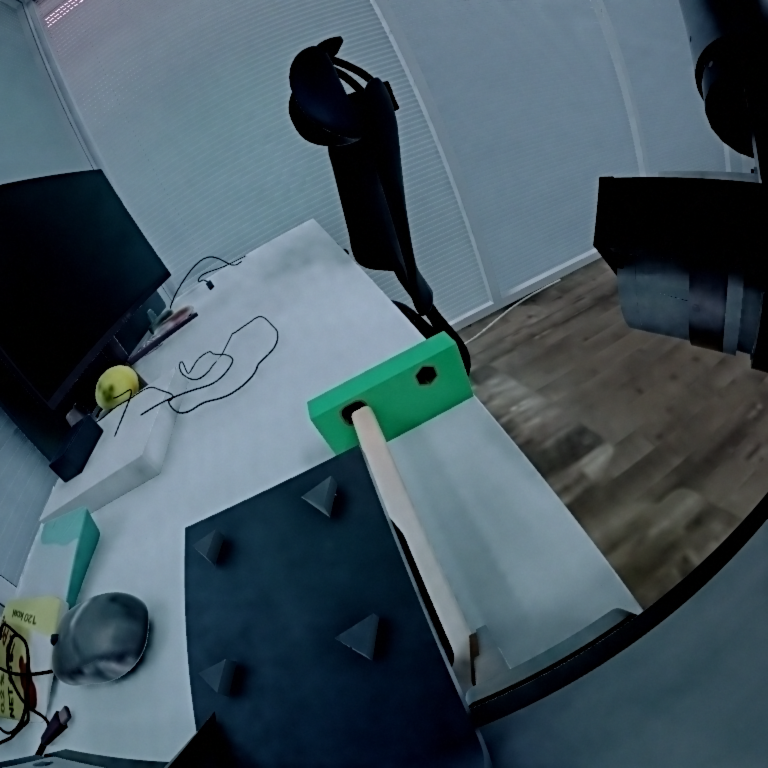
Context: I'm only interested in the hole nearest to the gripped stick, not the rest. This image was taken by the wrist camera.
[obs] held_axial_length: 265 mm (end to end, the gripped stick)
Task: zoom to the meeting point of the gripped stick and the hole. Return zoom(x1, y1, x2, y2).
zoom(320, 380, 420, 480)
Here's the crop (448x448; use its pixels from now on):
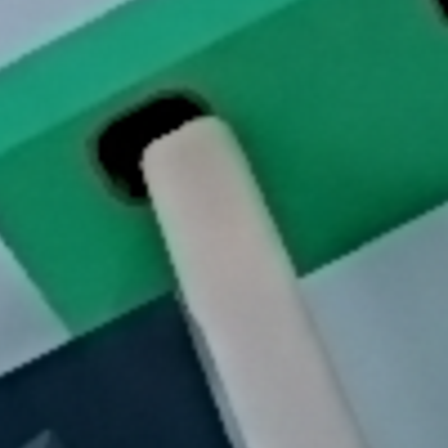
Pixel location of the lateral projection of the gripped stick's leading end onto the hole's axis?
[159, 155]
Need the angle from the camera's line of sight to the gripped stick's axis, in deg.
37 degrees
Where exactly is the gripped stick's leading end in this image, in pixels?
[192, 160]
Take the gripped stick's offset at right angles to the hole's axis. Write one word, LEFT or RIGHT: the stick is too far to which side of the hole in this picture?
RIGHT
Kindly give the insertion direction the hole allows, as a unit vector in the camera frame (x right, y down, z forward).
[-0.26, -0.49, 0.83]
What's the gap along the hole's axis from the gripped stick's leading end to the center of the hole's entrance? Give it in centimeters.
0.18 cm
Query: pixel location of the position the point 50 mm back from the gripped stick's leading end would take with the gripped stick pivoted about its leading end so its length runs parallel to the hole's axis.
[289, 406]
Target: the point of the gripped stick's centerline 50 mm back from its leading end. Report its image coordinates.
[288, 410]
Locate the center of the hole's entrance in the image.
[157, 147]
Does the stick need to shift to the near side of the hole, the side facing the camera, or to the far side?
near
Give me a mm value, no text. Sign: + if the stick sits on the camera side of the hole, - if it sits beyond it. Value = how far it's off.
-2.7
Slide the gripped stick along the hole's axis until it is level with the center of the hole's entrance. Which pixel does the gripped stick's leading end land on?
[189, 152]
